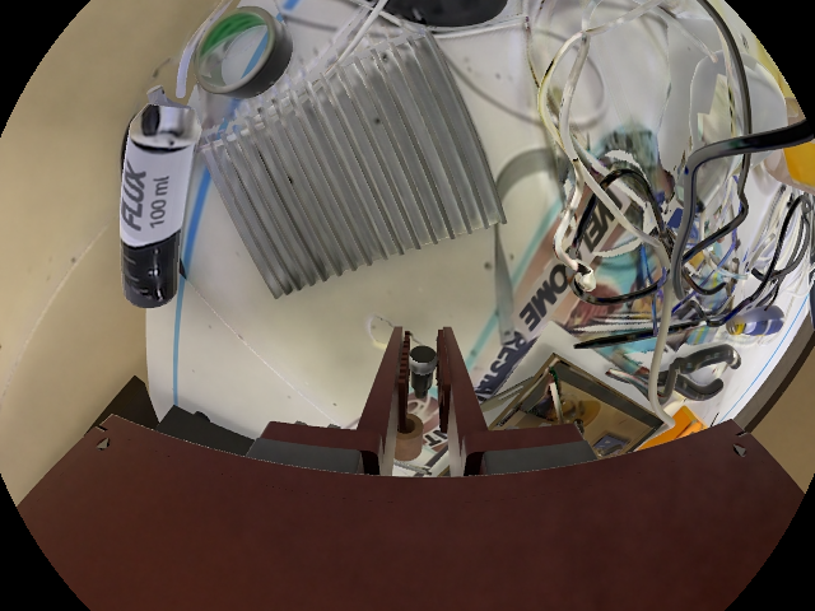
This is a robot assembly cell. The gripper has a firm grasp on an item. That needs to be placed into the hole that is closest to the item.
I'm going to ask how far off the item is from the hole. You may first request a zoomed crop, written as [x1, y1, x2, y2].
[290, 310, 470, 490]
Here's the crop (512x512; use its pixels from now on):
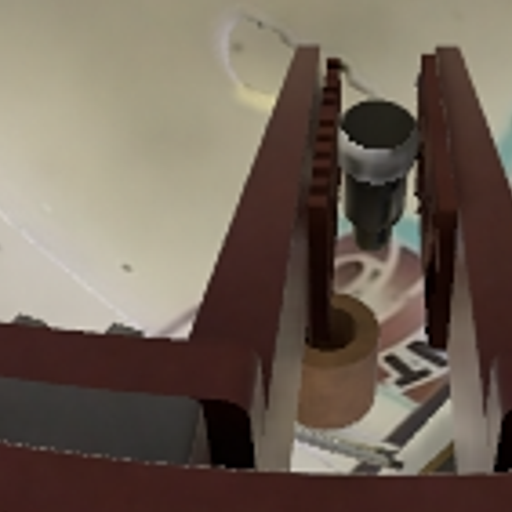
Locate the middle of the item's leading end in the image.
(371, 236)
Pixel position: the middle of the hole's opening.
(327, 328)
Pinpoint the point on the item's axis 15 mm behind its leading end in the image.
(375, 180)
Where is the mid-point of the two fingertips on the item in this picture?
(377, 112)
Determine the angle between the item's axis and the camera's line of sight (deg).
37
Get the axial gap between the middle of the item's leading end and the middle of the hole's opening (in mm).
34.1
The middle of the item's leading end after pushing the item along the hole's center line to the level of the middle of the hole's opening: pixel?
(365, 359)
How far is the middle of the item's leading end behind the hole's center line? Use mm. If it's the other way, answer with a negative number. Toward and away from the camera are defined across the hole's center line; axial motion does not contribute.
-8.0
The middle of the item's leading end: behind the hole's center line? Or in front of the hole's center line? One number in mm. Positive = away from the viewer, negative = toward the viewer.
-8.0
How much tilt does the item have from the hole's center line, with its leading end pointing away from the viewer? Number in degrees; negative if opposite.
+10
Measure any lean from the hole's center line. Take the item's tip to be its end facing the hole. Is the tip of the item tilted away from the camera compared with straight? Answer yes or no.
yes
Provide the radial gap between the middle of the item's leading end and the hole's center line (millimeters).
11.1
